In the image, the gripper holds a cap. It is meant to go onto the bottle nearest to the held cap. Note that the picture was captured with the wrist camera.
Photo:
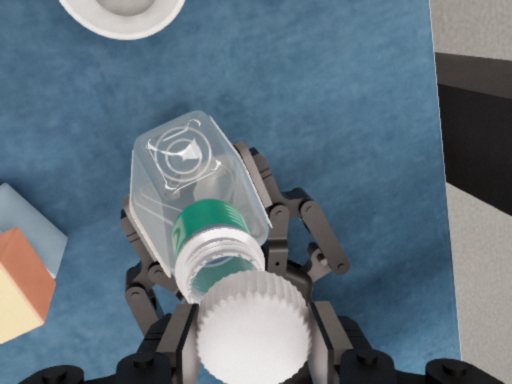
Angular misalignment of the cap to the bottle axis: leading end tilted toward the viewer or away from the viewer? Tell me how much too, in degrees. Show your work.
Leading end at [253, 317]
10 mm back along its center line: [253, 336]
If it were straight, that would be at [260, 336]
The difference has a component of 1.7 px toward the viewer
At about 2.55 px/mm, that's 1.7 / 2.55 = 0.7 mm
Its back end leans asin(0.7 / 10) = 4° that way, so its leading end points away from the viewer
So: Away, 4 degrees

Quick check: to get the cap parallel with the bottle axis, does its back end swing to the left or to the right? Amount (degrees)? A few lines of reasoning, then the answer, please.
Leading end at [253, 317]
10 mm back along its center line: [253, 336]
If it were straight, that would be at [260, 336]
The difference has a component of 7.0 px to the left
At about 3.21 px/mm, that's 7.0 / 3.21 = 2.2 mm
Its back end leans asin(2.2 / 10) = 13° that way, so its leading end points to the right
So: Right, 13 degrees

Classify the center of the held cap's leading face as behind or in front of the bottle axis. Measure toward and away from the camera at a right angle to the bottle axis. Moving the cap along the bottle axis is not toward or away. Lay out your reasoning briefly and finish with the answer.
Leading end at [253, 317], bottle at [227, 287]
Gap along the axis ≈ 25.5 mm
Pushed straight on, it lands at [237, 278]
Its miss has a component of 5.0 px toward the viewer
Scale that way ≈ 2.22 px/mm
Offset = 5.0 / 2.22 = 2.3 mm
So: In front

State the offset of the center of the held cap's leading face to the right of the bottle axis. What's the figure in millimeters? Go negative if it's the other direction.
5.0

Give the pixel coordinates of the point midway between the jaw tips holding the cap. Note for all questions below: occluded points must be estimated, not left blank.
[254, 338]

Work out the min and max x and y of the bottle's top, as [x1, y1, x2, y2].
[187, 252, 264, 321]

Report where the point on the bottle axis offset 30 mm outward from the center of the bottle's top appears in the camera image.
[243, 336]

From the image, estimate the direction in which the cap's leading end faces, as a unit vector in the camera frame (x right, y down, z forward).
[-0.01, -0.35, 0.94]

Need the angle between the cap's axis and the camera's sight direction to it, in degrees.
36 degrees

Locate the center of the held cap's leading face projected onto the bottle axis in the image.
[240, 328]
